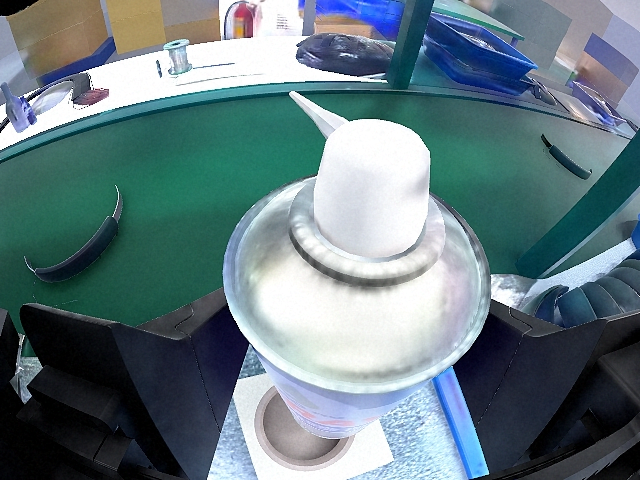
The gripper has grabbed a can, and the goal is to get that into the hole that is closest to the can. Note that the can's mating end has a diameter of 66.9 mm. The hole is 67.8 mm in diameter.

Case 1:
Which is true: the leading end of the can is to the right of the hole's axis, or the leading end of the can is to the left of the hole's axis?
Right

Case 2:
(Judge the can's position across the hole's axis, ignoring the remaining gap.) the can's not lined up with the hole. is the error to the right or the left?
to the right

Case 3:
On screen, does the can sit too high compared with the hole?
Yes

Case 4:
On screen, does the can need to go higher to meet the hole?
No

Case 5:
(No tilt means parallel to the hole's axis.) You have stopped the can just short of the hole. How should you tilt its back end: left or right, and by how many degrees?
Right, 6°

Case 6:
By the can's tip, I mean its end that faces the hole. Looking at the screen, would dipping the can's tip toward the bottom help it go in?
No

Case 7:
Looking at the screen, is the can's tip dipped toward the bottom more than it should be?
Yes

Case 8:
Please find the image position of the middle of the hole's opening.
(306, 423)

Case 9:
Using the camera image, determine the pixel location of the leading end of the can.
(334, 393)

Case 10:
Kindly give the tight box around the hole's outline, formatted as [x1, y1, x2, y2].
[259, 380, 351, 466]

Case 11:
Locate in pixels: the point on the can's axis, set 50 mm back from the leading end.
(338, 376)

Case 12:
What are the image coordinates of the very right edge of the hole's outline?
(351, 423)

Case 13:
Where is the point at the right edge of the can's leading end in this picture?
(380, 391)

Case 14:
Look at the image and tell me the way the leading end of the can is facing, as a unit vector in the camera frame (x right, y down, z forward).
[0.00, 0.66, 0.75]

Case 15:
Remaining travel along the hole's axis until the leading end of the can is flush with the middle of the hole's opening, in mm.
Can't tell exactly when looking along the axis: about 0 to 17 mm. A side view would help.

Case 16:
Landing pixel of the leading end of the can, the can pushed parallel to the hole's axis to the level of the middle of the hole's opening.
(331, 394)
